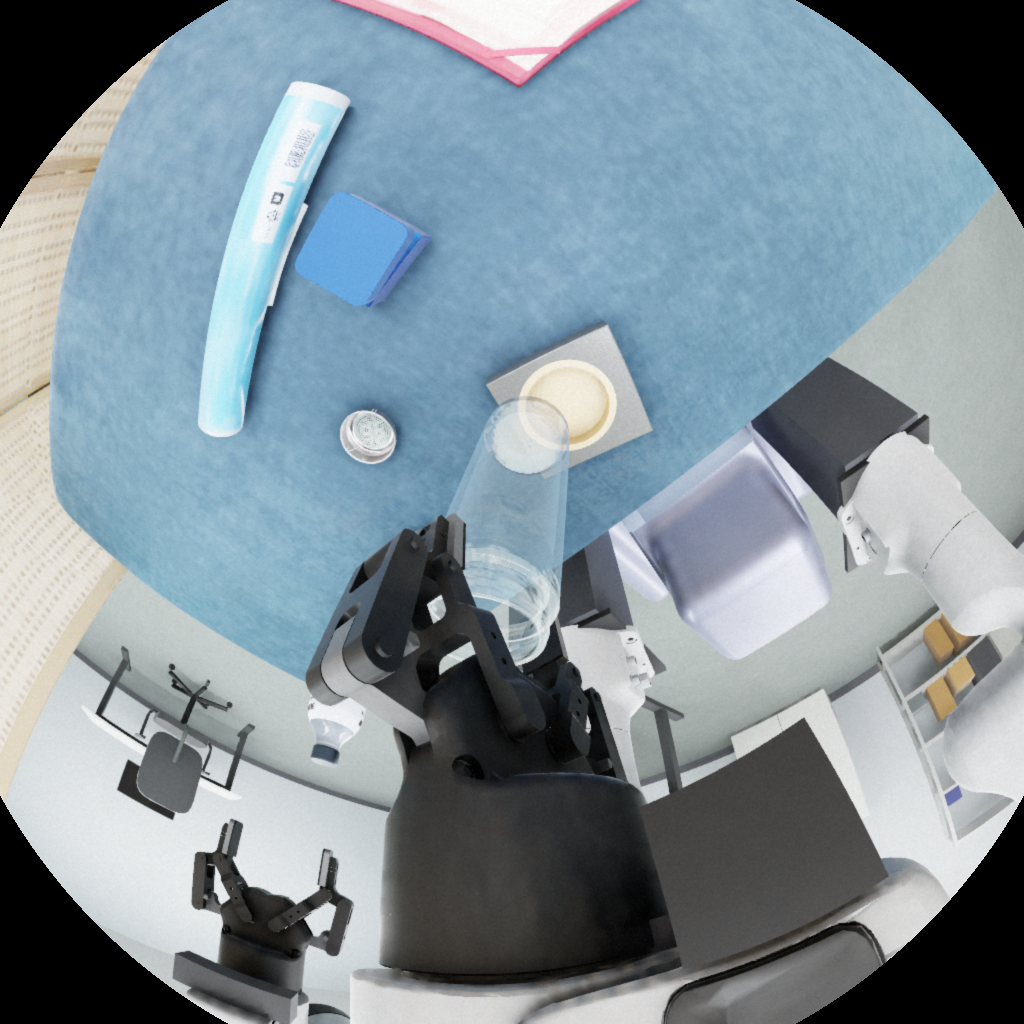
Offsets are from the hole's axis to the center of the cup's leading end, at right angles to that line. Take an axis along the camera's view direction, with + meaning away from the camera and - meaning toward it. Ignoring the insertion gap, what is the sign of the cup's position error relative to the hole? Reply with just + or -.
+

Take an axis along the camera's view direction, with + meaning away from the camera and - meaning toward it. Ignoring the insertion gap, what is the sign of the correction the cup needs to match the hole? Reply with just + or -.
-

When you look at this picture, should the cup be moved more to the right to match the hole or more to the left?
right

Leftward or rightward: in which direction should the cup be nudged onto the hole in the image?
Rightward

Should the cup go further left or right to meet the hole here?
right

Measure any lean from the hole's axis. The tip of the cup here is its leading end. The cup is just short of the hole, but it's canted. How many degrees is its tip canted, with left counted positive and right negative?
-8.0°
